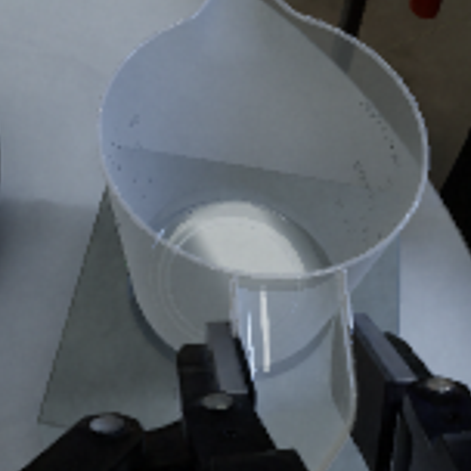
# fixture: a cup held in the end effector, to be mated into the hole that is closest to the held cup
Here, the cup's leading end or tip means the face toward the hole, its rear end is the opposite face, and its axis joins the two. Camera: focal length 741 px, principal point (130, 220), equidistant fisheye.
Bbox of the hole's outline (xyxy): [127, 200, 336, 381]
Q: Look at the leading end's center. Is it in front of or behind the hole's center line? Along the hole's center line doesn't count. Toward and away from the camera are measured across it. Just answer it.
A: In front
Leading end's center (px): (233, 280)
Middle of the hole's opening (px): (233, 283)
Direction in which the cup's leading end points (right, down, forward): [0.03, 0.51, 0.86]
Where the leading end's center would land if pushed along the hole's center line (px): (230, 292)
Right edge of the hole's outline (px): (337, 305)
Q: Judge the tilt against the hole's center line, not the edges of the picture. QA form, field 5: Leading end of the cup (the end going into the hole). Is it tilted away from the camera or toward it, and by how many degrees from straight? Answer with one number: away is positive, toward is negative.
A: 5°
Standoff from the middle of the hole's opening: 8 mm
